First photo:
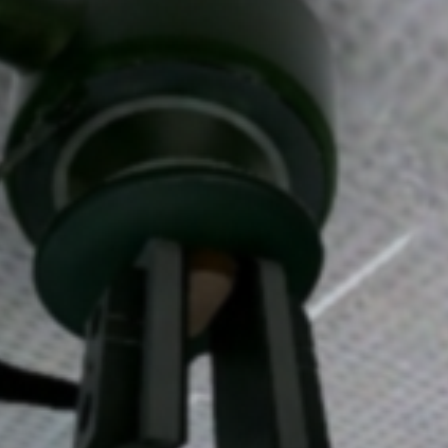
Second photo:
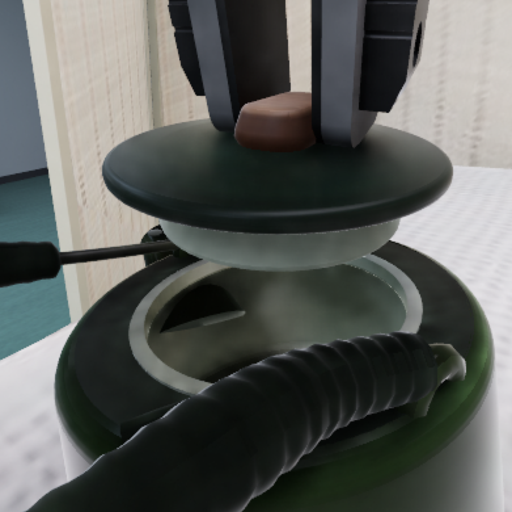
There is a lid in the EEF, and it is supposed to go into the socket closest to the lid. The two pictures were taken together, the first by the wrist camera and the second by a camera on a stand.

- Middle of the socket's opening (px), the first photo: (171,199)
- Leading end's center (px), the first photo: (178,232)
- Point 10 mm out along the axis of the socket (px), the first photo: (170,225)
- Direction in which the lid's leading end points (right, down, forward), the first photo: [-0.10, -0.64, 0.76]
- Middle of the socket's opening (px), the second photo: (276,294)
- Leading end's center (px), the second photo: (281,211)
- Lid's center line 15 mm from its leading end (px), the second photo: (281,136)
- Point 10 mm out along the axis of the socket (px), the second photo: (272,251)
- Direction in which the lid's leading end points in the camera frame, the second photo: [-0.02, 0.86, 0.51]
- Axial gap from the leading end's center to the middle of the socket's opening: 17 mm
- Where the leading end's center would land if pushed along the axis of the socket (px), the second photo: (287,285)
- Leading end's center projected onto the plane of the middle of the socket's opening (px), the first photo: (180,186)
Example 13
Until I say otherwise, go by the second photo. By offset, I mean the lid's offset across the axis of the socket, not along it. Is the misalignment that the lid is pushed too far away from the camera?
Yes
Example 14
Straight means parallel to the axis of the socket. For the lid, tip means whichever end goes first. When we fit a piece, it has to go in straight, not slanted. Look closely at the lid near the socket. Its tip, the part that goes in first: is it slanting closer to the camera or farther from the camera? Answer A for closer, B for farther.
B
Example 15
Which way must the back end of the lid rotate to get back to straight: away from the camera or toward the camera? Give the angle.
Away from the camera, 6°
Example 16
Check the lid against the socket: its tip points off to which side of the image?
Left
